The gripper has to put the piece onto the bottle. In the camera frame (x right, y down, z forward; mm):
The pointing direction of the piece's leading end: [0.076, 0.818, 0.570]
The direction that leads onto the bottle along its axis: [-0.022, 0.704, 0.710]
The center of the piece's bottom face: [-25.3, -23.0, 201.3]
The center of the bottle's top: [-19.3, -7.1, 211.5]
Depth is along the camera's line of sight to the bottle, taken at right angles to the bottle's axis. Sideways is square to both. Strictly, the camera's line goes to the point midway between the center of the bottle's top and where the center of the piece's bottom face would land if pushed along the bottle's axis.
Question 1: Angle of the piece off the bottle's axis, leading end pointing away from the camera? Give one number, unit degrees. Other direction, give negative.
-11
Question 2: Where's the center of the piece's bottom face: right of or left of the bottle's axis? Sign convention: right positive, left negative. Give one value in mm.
-6
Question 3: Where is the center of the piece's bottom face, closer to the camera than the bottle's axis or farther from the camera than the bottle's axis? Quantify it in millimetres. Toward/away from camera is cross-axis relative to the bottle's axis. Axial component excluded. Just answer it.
farther, 5 mm
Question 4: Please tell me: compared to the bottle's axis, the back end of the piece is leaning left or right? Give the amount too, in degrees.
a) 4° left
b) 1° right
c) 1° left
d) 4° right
a
